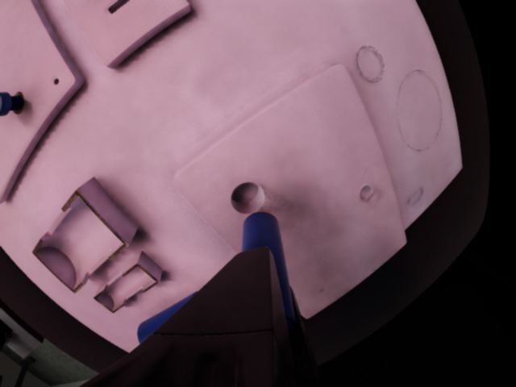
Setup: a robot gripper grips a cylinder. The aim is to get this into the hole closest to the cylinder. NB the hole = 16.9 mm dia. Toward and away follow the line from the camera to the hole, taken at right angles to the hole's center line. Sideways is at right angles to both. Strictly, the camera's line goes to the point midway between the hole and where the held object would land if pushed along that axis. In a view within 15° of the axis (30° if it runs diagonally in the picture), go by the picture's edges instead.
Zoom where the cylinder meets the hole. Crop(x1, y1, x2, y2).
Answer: crop(200, 170, 310, 280)
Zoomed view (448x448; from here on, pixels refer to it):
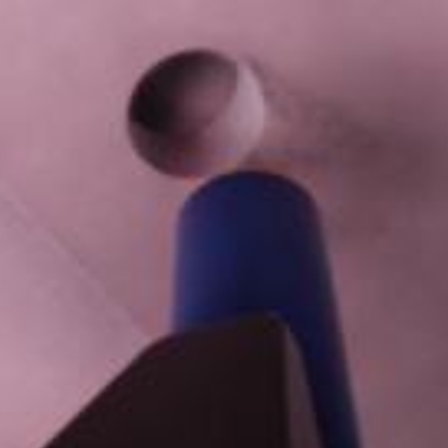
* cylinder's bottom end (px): (249, 231)
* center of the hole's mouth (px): (196, 116)
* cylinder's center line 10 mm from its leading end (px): (253, 291)
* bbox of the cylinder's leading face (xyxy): [174, 168, 323, 290]
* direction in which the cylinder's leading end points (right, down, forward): [-0.02, -0.45, 0.90]
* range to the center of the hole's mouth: 11.4 cm
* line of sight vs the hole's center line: 24°
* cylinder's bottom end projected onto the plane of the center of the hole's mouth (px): (211, 151)
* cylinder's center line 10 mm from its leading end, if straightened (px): (273, 281)
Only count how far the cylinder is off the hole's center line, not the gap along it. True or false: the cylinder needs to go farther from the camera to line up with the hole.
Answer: False
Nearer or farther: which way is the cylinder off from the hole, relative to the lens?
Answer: Farther
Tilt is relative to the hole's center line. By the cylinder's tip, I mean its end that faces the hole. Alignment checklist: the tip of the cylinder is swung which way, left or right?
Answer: right
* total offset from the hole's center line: 5 mm
